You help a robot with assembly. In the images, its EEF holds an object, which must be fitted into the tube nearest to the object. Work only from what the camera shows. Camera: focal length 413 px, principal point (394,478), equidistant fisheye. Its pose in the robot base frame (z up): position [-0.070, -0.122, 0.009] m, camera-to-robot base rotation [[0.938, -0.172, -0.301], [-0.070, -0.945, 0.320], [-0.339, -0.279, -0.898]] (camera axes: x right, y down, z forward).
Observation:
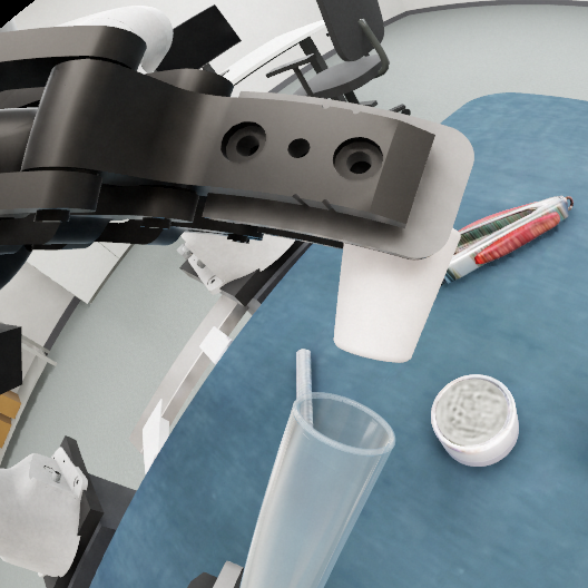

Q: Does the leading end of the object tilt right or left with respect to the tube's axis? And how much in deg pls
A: right, 10 degrees
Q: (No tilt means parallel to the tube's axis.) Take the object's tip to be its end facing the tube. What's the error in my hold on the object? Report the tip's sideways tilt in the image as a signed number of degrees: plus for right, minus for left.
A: 10°
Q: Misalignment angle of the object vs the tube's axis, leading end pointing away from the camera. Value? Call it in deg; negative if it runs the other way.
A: -5
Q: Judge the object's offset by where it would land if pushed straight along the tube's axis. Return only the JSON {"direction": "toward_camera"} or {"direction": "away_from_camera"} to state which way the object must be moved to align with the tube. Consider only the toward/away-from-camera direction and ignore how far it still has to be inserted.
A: {"direction": "toward_camera"}
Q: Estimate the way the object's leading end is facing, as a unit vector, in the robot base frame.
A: [-0.51, -0.65, -0.56]
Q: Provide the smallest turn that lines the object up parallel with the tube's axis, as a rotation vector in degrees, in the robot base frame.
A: [2, 6, -9]
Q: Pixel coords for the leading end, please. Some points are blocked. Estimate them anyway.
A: (371,351)
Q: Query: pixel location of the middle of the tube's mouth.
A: (346,418)
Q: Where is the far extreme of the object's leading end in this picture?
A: (375,345)
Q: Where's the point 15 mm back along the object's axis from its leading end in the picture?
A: (390,275)
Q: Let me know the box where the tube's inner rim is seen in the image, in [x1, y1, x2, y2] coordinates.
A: [300, 394, 390, 447]
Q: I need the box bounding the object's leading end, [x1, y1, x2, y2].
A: [332, 340, 410, 363]
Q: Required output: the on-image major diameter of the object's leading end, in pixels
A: 80 px
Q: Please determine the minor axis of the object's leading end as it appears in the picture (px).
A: 14 px
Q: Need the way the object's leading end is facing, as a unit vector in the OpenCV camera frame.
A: [-0.24, 0.86, 0.45]
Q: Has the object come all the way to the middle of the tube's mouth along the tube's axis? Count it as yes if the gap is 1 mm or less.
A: no
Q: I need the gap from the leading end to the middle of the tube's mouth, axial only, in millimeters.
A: 12.9 mm
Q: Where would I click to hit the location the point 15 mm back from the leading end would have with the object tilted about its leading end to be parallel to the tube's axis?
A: (404,280)
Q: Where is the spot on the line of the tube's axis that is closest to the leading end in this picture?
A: (371,359)
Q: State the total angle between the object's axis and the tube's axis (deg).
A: 11 degrees
